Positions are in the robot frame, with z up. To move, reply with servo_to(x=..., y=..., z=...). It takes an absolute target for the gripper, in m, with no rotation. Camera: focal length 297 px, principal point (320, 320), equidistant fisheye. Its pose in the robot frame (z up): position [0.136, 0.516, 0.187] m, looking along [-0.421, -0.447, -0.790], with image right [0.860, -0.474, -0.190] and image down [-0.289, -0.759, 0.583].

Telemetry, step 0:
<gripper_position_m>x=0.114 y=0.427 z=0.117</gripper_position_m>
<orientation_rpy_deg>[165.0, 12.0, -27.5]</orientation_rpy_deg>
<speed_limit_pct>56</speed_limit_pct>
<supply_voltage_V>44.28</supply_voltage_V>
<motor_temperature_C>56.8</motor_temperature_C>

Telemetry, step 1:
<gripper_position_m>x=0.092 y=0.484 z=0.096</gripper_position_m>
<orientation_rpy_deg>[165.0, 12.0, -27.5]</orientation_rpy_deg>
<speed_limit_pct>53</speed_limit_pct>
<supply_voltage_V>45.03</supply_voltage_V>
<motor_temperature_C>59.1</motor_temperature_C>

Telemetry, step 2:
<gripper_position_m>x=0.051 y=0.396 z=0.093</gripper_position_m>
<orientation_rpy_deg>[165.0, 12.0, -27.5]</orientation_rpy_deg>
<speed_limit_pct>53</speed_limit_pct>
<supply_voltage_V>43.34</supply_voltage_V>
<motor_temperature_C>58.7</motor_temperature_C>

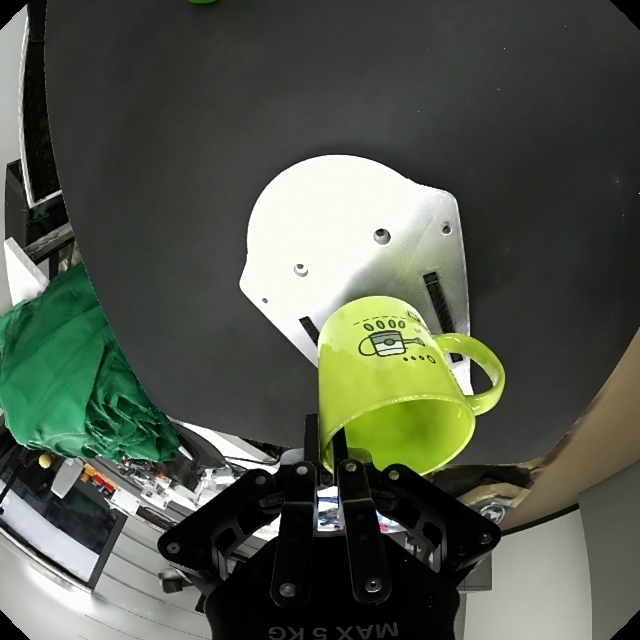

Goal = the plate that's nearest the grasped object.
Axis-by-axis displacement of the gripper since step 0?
x=-0.063 y=-0.031 z=-0.024
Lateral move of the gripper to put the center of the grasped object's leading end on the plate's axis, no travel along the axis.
servo_to(x=0.051, y=0.394, z=0.093)
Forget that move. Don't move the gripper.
servo_to(x=0.051, y=0.396, z=0.093)
